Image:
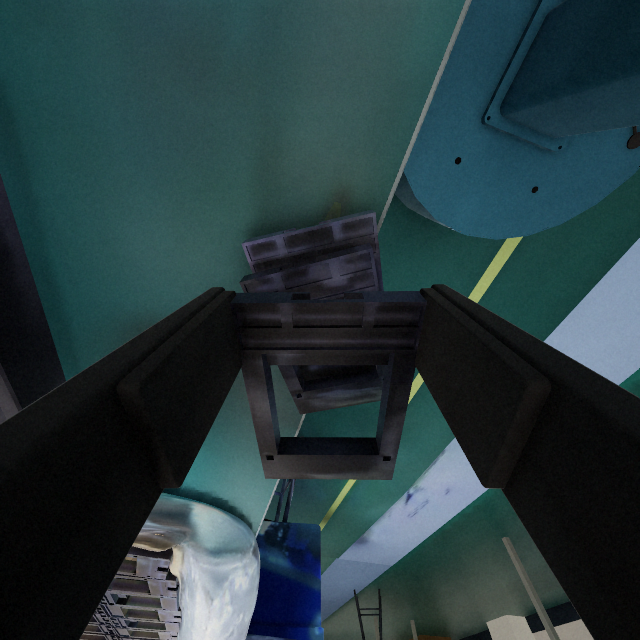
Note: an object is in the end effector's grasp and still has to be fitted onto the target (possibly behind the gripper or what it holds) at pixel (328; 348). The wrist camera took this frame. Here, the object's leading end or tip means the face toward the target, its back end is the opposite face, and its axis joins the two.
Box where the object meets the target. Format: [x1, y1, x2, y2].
[170, 150, 510, 490]
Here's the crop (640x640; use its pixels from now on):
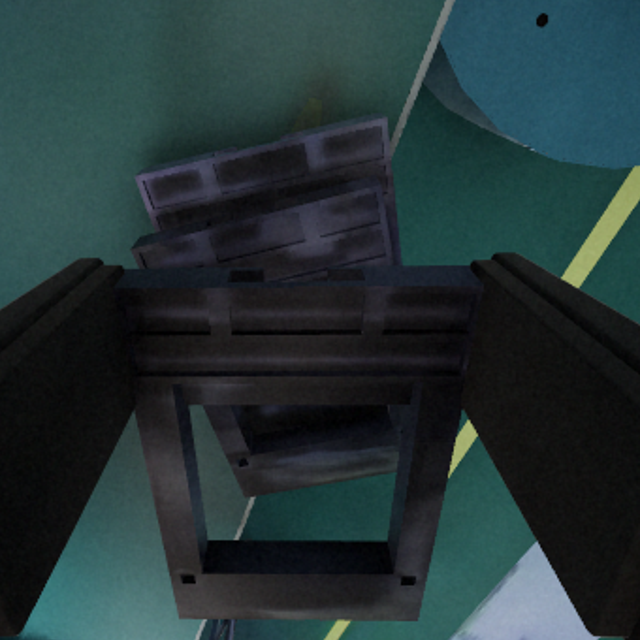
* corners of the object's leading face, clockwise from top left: (125, 267), (469, 264), (410, 587), (185, 585)
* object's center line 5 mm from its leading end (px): (297, 480)
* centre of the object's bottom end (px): (296, 459)
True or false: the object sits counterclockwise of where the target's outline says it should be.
False.
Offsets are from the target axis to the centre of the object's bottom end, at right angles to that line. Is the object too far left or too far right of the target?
left
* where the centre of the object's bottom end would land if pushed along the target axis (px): (295, 374)
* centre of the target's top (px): (299, 373)
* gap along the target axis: 27 mm
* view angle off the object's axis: 45°
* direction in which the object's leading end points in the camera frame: [0.02, -0.48, 0.88]
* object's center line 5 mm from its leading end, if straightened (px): (297, 480)
